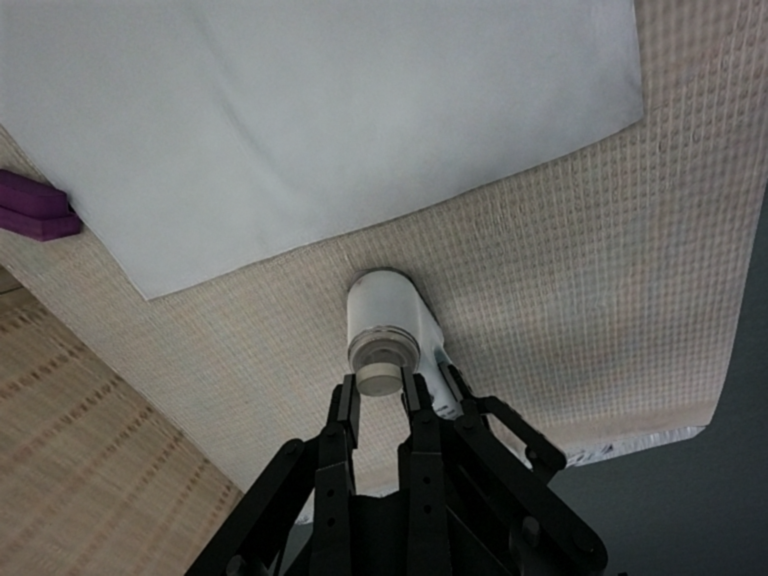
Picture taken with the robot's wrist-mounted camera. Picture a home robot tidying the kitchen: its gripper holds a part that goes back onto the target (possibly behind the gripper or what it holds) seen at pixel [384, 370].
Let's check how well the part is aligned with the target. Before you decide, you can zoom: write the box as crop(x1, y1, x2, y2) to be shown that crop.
crop(330, 310, 440, 420)
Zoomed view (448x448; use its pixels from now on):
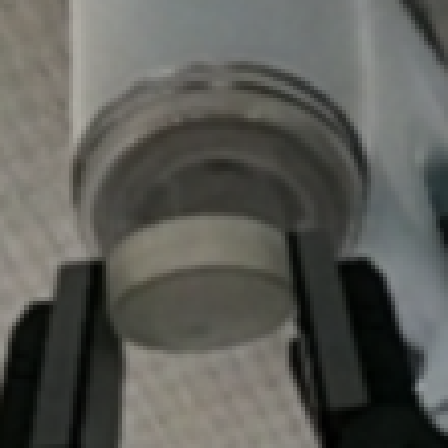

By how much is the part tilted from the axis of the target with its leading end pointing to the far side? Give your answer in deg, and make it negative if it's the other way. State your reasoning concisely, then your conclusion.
Leading end at (199, 263)
10 mm back along its center line: (205, 323)
If it were straight, that would be at (198, 311)
The difference has a component of 15.6 px to the far side
At about 4.82 px/mm, that's 15.6 / 4.82 = 3.2 mm
Its rear end leans asin(3.2 / 10) = 19° that way, so its leading end points to the near side
Answer: -19

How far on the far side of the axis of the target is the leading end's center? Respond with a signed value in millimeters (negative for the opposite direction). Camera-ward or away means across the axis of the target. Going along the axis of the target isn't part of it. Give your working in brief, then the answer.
Leading end at (199, 263), target at (220, 247)
Gap along the axis ≈ 12.6 mm
Pushed straight on, it lands at (200, 210)
Its miss has a component of 36.9 px to the near side
Scale that way ≈ 4.46 px/mm
Offset = 36.9 / 4.46 = 8.3 mm
Answer: -8.3

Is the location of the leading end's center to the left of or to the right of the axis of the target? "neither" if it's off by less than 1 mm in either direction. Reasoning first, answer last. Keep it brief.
Leading end at (199, 263), target at (220, 247)
Gap along the axis ≈ 12.6 mm
Pushed straight on, it lands at (200, 210)
Its miss has a component of 20.2 px left
Scale that way ≈ 5.73 px/mm
Offset = 20.2 / 5.73 = 3.5 mm
Answer: left

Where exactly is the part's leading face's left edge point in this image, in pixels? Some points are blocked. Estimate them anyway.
(106, 271)

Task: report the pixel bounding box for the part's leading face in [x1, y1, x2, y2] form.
[106, 214, 291, 307]

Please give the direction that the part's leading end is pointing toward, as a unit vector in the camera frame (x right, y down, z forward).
[-0.10, -0.69, 0.72]

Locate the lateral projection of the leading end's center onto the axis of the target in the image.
(220, 302)
